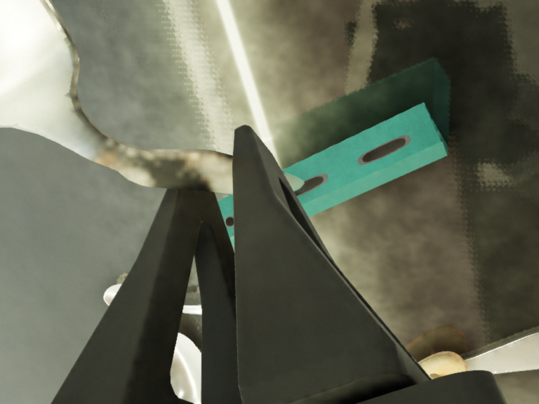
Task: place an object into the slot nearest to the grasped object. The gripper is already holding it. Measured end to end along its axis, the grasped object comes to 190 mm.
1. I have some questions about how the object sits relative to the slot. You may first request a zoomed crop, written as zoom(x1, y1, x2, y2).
zoom(260, 150, 360, 250)
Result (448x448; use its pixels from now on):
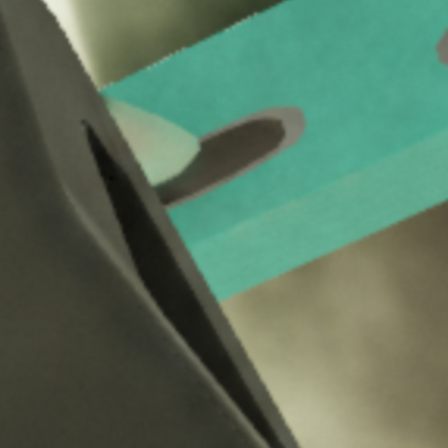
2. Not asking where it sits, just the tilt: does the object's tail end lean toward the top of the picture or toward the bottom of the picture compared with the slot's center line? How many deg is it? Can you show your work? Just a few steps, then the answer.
Leading end at [150, 180]
10 mm back along its center line: [109, 170]
If it were straight, that would be at [109, 171]
The difference has a component of 0.8 px toward the top of the picture
At about 13.86 px/mm, that's 0.8 / 13.86 = 0.1 mm
Its tail end leans asin(0.1 / 10) = 1° that way, so its leading end points toward the bottom of the picture
So: Up, 1°
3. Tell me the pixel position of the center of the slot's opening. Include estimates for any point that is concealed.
[195, 168]
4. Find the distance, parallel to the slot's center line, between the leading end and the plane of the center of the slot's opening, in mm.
10.0 mm
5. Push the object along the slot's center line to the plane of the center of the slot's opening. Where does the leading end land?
[187, 189]
